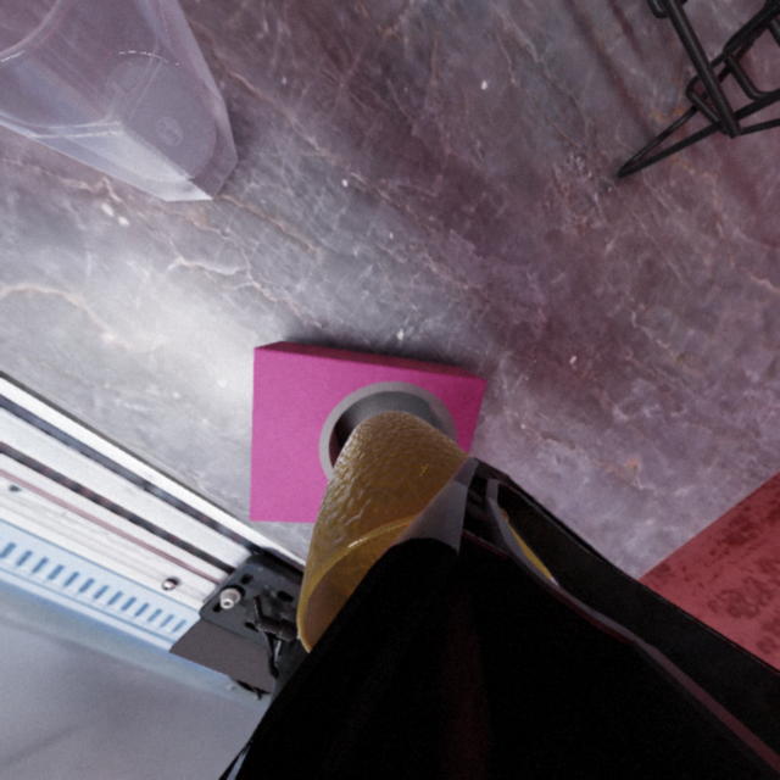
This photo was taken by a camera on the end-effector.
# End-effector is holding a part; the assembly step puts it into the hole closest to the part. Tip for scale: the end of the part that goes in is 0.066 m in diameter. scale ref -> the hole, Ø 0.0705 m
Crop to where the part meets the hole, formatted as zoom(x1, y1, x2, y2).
zoom(290, 320, 510, 540)
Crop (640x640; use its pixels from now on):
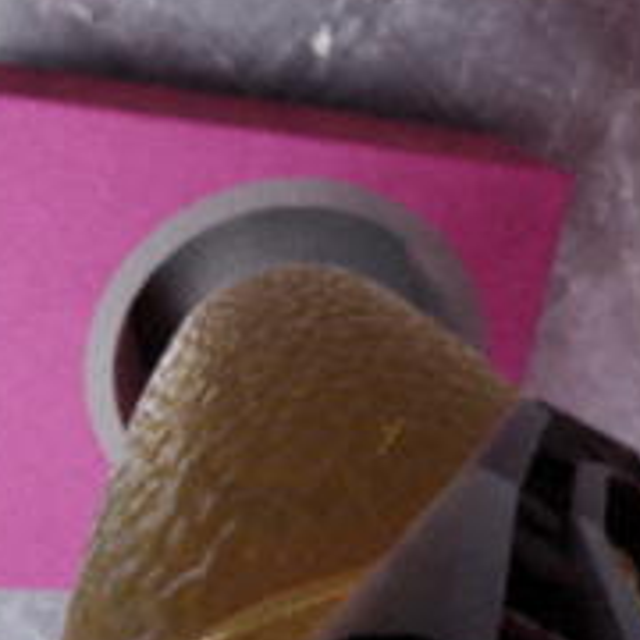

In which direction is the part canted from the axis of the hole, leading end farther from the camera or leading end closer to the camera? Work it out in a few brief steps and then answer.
If it were straight, the part would be seen about 29° from end-on
It's seen about 35° from end-on
Its back end leans 35 - 29 = 6° farther from the camera, so its leading end points closer to the camera
So: Closer

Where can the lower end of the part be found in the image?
[293, 375]

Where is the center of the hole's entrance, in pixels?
[292, 374]

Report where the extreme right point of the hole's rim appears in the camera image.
[460, 329]

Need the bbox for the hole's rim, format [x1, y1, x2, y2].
[114, 206, 462, 523]

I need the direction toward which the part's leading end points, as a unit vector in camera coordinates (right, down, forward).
[-0.14, -0.35, 0.93]

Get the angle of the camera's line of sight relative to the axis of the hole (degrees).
29°

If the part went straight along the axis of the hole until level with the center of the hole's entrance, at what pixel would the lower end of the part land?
[291, 368]
